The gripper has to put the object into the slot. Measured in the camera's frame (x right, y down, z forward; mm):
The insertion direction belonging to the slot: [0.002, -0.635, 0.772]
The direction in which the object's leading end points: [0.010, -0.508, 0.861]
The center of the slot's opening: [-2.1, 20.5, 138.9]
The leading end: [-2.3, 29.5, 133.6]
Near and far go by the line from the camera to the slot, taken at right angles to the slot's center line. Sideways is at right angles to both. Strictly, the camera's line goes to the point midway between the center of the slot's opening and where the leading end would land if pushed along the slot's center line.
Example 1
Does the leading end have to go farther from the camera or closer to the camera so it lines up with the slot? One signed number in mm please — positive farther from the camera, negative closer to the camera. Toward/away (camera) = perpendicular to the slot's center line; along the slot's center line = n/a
-4
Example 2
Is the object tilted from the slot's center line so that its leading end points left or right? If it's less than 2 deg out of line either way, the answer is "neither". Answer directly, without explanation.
neither
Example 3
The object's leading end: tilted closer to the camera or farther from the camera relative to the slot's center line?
farther
